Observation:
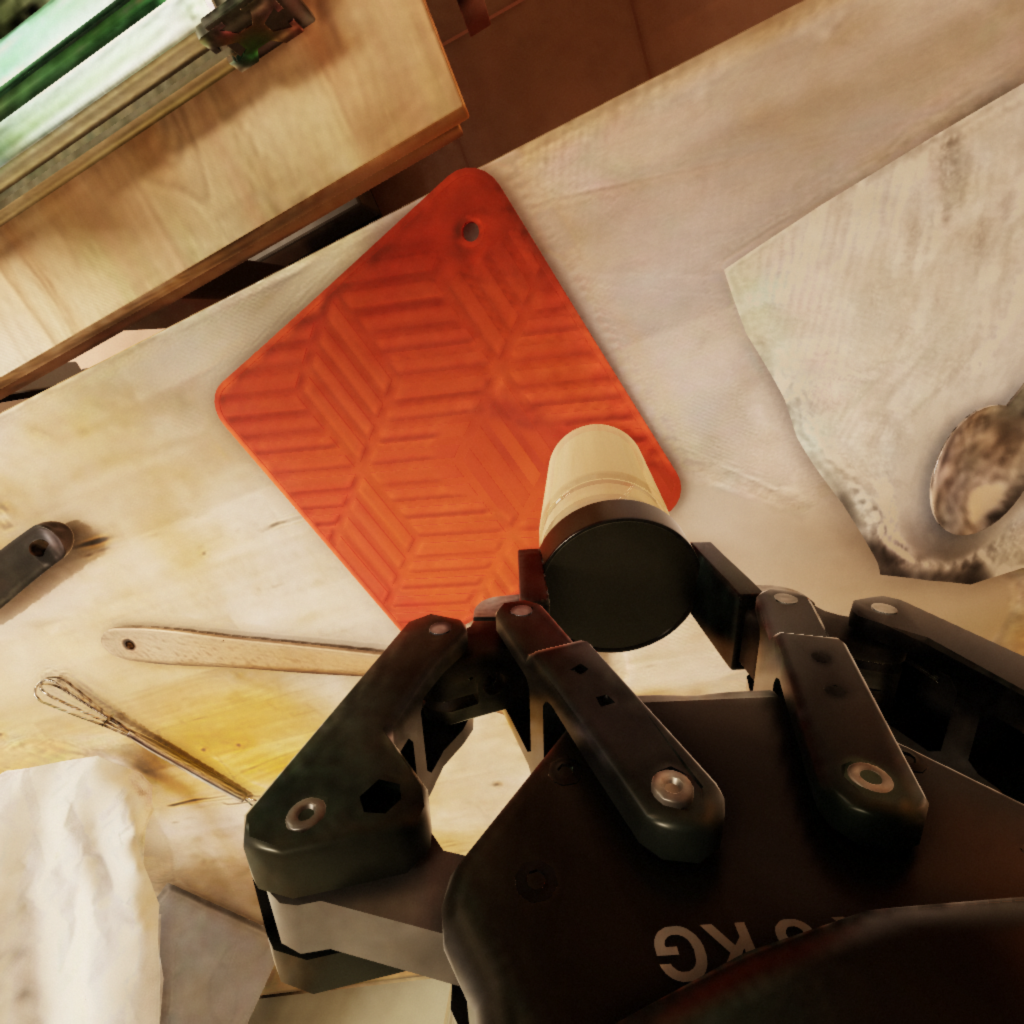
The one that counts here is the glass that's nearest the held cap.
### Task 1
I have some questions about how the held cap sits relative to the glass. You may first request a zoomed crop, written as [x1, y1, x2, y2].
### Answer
[490, 400, 750, 660]
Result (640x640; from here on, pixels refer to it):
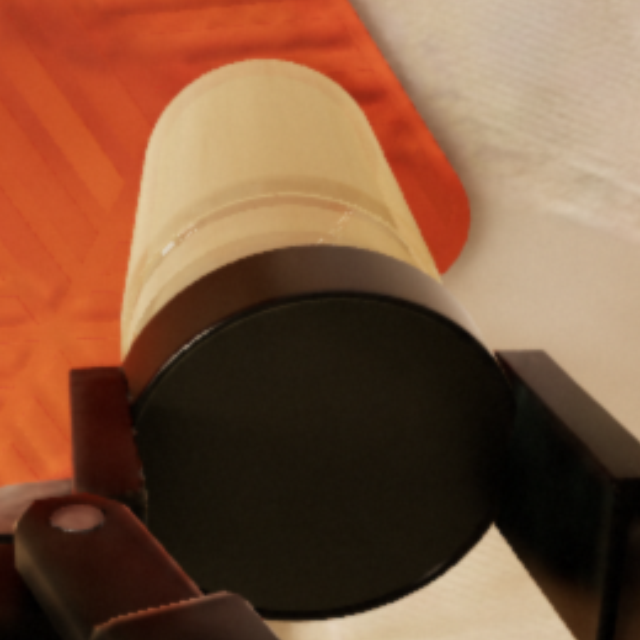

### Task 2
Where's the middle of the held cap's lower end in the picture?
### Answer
(299, 414)

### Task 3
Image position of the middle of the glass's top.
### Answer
(289, 386)

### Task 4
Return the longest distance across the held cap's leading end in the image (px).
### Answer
386 px

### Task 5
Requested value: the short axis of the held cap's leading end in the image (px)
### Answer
313 px

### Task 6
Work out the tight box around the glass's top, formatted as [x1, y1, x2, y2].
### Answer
[123, 230, 459, 528]

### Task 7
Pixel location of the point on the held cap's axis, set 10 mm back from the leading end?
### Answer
(315, 459)

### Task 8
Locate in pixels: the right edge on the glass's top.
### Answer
(461, 365)

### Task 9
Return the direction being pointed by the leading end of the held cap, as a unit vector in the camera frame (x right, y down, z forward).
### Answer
[-0.02, -0.46, 0.89]

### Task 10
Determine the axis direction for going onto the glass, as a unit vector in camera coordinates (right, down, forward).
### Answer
[0.11, -0.36, 0.93]

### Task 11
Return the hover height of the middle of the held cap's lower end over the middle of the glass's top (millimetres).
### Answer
8 mm

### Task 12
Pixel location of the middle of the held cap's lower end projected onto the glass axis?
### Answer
(293, 412)

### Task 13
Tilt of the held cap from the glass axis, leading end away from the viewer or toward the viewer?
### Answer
toward

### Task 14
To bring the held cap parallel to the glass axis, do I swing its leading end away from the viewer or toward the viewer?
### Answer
away

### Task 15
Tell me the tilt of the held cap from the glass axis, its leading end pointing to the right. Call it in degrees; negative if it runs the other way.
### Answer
-6
